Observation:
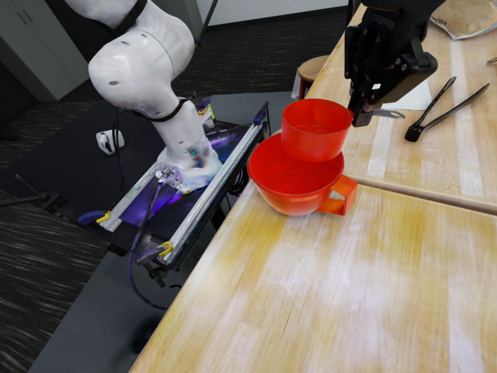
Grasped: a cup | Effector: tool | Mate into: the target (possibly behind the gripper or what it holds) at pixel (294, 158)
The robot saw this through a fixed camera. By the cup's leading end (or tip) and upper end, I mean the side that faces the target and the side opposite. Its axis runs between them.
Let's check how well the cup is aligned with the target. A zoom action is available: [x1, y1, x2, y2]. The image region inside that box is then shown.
[210, 10, 470, 270]
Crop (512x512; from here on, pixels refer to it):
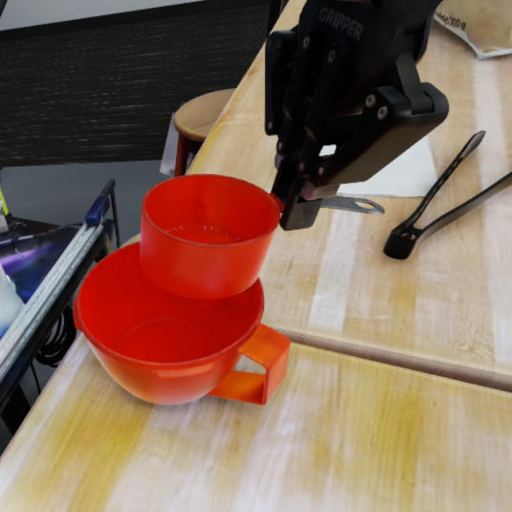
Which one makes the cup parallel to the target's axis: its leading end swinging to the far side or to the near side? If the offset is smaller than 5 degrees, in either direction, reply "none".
none
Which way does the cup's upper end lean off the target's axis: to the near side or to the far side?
far side
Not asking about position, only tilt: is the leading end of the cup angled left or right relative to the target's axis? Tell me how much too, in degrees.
6.9 degrees left
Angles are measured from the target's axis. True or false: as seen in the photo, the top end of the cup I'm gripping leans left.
False
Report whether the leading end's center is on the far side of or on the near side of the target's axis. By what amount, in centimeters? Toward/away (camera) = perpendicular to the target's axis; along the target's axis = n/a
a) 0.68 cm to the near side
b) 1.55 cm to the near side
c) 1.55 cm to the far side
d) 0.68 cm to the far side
c
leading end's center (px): [198, 260]
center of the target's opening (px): [166, 292]
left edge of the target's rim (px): [80, 293]
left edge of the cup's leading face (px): [139, 257]
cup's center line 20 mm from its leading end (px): [203, 237]
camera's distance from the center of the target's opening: 33.8 cm
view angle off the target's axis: 46.3 degrees
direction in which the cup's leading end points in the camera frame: [0.05, 0.66, 0.75]
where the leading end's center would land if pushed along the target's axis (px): [197, 277]
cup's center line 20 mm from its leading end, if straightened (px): [199, 238]
